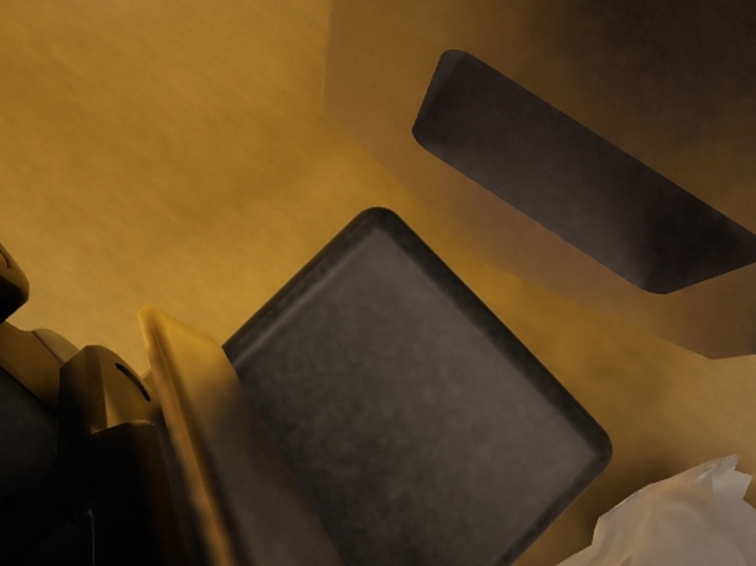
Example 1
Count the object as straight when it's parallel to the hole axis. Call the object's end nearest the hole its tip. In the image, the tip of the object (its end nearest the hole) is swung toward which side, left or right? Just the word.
right
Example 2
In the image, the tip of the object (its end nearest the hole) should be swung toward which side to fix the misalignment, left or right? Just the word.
left
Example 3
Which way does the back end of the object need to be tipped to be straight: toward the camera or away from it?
The back end needs to be tipped toward the camera.
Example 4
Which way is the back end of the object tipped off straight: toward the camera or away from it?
The back end is tipped away from the camera.
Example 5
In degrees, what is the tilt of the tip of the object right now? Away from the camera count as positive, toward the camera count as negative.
-5°
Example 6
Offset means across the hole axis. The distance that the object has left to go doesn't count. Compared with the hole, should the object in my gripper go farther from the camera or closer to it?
It should go closer to the camera.
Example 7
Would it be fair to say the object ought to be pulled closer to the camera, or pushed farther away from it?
pulled
